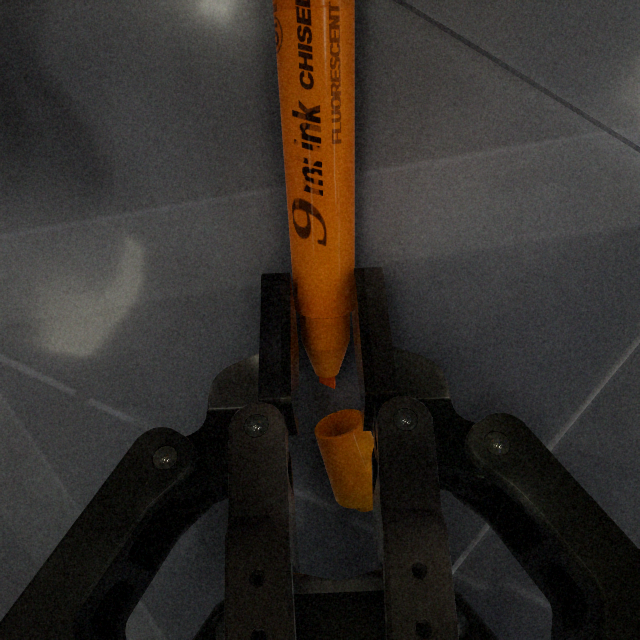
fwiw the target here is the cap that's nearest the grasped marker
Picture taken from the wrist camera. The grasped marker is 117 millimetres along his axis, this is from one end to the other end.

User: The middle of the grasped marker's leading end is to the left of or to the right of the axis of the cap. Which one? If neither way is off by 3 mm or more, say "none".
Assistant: none
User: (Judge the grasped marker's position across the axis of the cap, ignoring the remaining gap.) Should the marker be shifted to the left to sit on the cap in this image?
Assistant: Yes
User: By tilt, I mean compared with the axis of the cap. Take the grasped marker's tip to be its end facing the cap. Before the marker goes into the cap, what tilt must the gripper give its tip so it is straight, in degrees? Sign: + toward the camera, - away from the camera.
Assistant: +8°
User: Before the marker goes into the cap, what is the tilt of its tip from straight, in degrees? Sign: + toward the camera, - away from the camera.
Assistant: -8°
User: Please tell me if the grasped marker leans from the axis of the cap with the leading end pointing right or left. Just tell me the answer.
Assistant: left
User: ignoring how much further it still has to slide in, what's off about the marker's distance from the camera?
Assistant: it's too far
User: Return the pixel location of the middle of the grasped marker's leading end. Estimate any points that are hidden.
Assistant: x=329, y=387
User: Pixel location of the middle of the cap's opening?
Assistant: x=339, y=423
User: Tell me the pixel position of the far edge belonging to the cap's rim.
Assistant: x=335, y=413
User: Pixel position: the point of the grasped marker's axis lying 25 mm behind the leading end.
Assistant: x=326, y=310
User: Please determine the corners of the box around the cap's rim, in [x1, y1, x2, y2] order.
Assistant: [318, 410, 360, 436]
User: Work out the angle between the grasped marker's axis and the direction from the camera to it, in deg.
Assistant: 58
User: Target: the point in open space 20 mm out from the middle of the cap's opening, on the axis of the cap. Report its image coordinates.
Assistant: x=318, y=365
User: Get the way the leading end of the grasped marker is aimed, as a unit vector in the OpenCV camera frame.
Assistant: [0.04, 0.91, 0.41]
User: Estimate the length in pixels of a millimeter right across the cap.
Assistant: 3.3
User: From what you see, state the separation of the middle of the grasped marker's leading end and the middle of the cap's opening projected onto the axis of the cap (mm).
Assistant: 11.6
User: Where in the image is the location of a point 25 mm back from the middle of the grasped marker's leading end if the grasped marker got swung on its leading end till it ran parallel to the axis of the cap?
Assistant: x=302, y=311
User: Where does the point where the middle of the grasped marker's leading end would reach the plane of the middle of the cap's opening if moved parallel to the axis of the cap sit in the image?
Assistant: x=341, y=419
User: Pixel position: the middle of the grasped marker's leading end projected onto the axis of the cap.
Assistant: x=327, y=390
